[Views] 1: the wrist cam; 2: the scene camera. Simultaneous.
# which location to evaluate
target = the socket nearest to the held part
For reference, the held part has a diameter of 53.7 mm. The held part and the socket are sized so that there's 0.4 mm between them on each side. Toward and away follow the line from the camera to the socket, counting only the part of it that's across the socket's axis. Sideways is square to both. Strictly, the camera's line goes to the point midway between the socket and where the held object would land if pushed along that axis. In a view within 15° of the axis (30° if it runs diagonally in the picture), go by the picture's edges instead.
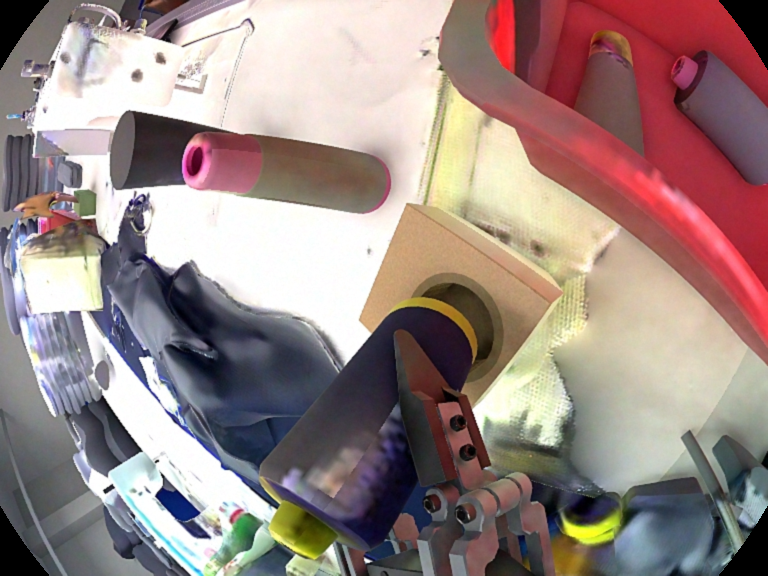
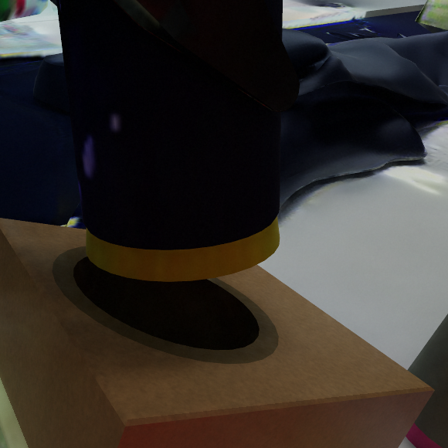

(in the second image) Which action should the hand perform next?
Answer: Tilt the held part's back end 21.2 deg to the right and 8.3 deg away from the viewer, pivoting on its leading end. Shift the held part 1.8 mm to the right and 5.2 mm toward the viewer. Then push it straight in.
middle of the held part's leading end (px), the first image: (429, 341)
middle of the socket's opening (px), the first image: (450, 329)
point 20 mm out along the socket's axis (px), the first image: (430, 338)
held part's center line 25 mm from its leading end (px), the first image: (411, 369)
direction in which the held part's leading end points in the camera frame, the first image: [0.44, -0.42, 0.79]
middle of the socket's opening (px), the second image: (167, 295)
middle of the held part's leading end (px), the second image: (181, 239)
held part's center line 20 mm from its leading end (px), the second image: (177, 168)
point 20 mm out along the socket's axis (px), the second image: (191, 230)
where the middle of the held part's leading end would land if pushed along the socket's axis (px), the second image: (164, 286)
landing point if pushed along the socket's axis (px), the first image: (444, 334)
